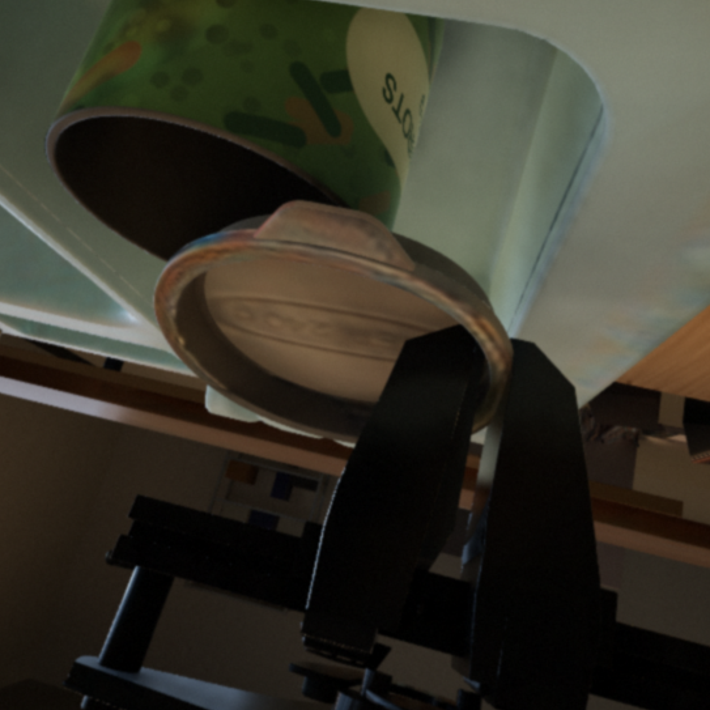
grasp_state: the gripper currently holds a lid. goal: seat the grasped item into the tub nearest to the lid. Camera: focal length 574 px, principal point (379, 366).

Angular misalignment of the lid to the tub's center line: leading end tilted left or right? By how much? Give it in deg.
right, 3 degrees
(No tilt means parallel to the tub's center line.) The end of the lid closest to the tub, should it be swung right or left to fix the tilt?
It should be swung left.
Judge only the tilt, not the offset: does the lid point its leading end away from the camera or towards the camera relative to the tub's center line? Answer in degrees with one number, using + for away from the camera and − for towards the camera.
15
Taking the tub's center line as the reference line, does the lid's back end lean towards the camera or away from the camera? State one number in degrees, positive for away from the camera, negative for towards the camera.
-15
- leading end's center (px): (343, 323)
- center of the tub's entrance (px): (222, 229)
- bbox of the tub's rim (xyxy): [55, 116, 372, 299]
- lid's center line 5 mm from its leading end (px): (337, 344)
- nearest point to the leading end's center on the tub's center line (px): (203, 283)
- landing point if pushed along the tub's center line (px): (358, 269)
